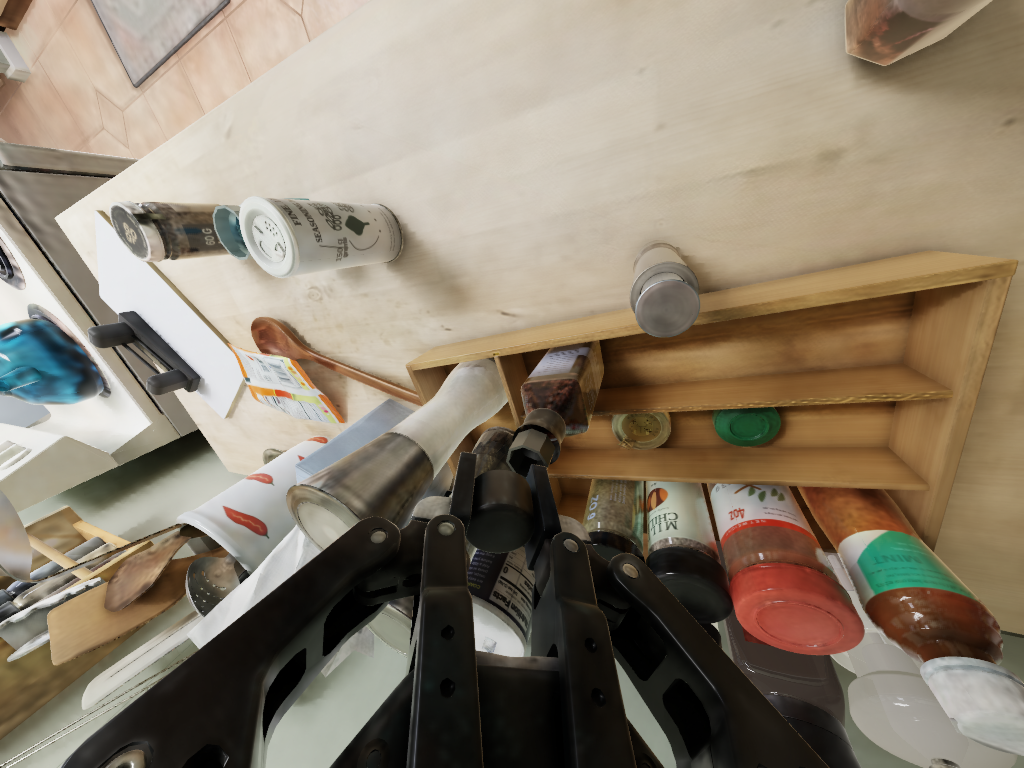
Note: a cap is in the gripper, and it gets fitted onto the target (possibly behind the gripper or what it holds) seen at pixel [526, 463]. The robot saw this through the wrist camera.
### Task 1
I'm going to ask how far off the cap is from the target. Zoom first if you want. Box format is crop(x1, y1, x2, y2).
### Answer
crop(430, 400, 600, 570)
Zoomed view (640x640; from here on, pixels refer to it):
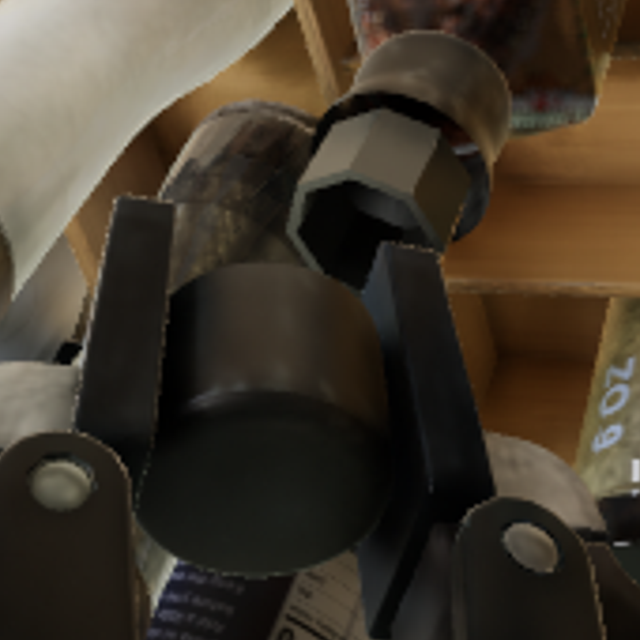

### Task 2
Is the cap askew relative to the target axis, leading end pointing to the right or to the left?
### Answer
left

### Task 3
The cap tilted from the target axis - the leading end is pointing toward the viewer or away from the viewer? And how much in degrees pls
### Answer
away, 8°

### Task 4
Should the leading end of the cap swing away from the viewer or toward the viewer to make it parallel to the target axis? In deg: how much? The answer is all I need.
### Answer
toward, 8°
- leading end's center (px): x=261, y=351
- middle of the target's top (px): x=363, y=239
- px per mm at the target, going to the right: 7.7
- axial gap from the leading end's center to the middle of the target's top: 24.8 mm
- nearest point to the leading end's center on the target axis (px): x=292, y=380
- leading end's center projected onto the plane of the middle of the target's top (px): x=336, y=213
